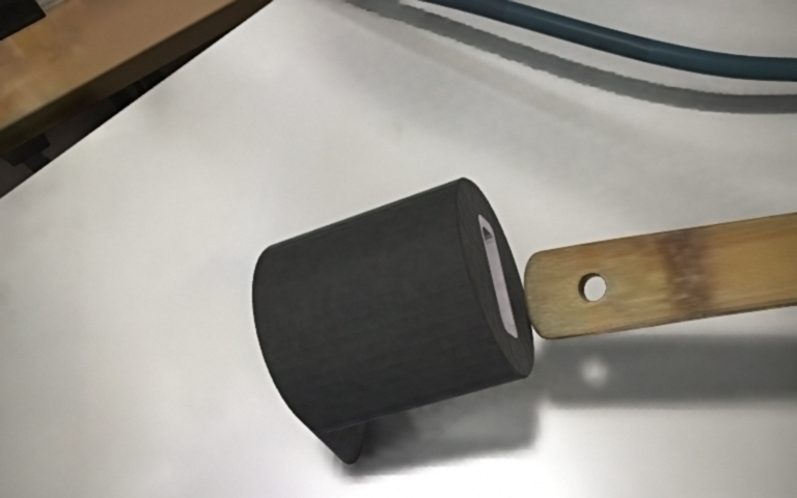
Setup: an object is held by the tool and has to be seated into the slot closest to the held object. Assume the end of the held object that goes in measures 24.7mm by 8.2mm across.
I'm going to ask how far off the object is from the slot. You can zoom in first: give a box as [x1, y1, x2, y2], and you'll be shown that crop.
[347, 48, 797, 498]
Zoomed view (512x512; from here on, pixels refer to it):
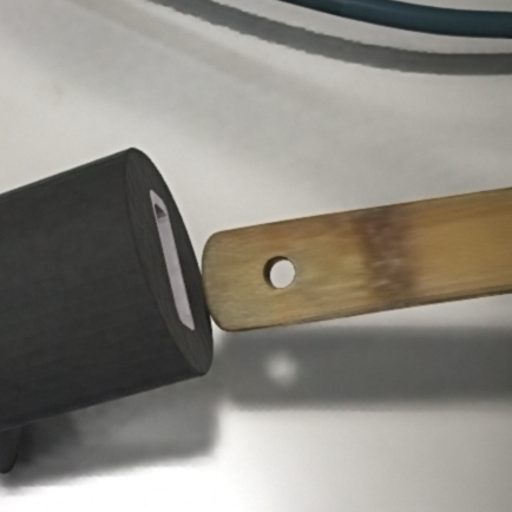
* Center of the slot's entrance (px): x=172, y=259
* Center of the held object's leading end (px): x=204, y=285
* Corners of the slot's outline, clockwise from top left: x=152, y=200, x=166, y=214, x=191, y=318, x=177, y=307
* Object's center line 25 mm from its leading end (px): x=306, y=270
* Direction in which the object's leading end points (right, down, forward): [-0.92, 0.16, 0.36]
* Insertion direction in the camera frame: [-0.90, 0.30, 0.31]
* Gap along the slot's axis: 3 mm
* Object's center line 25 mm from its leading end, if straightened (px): x=303, y=255
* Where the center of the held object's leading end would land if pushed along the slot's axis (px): x=191, y=289

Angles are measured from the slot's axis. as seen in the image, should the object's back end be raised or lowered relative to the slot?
it should be raised.

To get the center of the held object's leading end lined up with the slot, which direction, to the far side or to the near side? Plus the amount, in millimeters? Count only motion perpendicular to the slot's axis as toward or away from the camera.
11 mm to the near side

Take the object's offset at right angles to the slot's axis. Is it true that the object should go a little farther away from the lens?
No

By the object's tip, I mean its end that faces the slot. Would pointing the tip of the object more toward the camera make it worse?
No

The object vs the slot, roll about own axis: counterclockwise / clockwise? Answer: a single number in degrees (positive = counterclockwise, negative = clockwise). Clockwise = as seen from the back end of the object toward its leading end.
10

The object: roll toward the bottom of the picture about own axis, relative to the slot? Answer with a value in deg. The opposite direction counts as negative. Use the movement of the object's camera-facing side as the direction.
10
